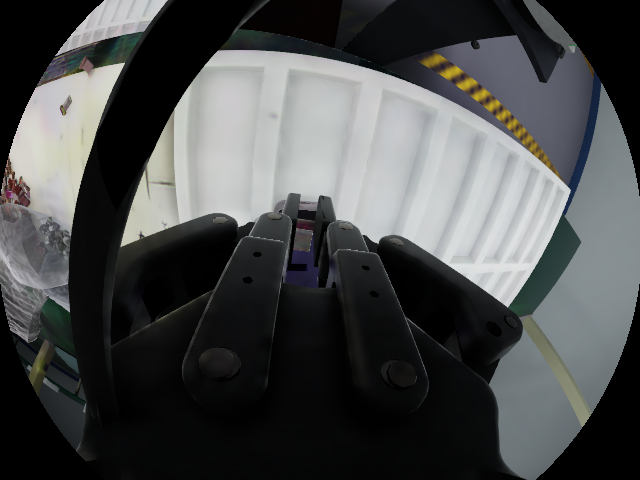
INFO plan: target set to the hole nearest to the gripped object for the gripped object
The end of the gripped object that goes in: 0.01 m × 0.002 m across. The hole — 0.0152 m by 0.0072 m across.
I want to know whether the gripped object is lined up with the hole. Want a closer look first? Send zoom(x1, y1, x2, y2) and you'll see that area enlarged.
zoom(230, 200, 330, 300)
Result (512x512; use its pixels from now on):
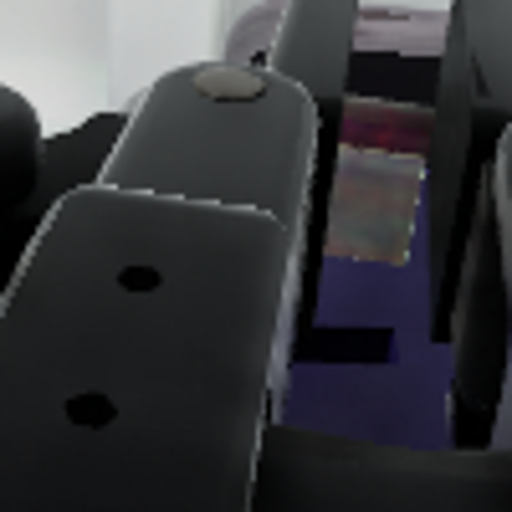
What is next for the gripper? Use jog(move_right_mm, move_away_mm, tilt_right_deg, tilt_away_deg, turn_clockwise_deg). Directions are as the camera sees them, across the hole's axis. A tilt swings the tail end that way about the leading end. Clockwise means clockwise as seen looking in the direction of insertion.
jog(-1.8, -2.5, -1, 0, -7)
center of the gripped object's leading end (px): (363, 256)
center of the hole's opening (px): (335, 344)
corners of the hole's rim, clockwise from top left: (272, 323), (393, 327), (400, 365), (274, 361)
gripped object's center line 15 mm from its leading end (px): (382, 146)
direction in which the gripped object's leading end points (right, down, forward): [-0.19, 0.84, 0.51]
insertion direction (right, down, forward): [-0.17, 0.84, 0.51]
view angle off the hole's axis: 51°
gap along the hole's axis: 11.7 mm
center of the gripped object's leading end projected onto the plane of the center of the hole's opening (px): (352, 334)
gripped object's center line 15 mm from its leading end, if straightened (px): (380, 146)
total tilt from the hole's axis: 1°
